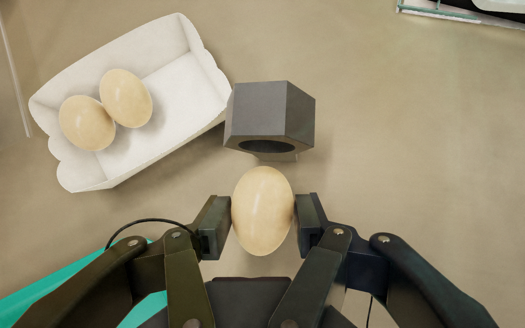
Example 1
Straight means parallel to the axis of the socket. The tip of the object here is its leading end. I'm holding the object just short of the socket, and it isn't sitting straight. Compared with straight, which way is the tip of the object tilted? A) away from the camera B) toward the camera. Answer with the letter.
A
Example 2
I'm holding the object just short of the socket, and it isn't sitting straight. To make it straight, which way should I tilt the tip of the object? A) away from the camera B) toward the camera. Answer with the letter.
B
